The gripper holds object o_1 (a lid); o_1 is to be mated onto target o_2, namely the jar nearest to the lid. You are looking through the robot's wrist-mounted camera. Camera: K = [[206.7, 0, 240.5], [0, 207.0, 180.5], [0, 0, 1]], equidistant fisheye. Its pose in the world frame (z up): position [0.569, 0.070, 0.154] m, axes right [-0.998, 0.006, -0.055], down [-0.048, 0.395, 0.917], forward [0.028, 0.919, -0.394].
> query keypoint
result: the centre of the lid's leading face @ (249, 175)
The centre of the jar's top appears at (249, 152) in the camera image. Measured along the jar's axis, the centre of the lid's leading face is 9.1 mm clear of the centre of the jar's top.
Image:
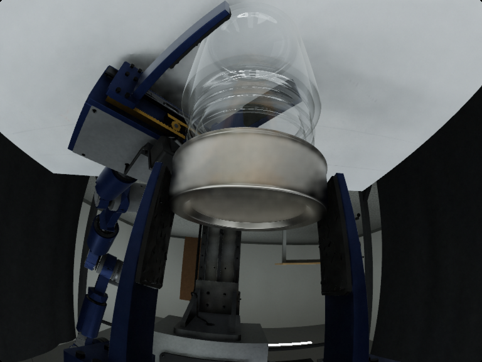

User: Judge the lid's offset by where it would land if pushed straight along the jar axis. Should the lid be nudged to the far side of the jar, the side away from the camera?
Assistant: No
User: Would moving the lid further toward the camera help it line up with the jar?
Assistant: Yes
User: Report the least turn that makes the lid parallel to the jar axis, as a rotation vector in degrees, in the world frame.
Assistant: [-1, 0, 0]
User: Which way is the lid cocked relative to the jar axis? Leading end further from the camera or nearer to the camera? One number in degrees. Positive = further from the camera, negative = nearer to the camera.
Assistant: 1
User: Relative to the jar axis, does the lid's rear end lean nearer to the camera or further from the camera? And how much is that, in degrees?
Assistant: Nearer, 1°
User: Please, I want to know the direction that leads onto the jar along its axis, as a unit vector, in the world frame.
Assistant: [0.00, 0.00, -1.00]
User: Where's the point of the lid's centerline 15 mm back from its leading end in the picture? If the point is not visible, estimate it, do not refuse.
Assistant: (248, 205)
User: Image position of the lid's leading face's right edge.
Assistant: (322, 178)
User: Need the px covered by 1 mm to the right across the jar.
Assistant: 2.1
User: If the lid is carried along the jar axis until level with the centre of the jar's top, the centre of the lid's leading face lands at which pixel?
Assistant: (250, 158)
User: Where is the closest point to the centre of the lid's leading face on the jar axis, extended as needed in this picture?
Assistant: (249, 169)
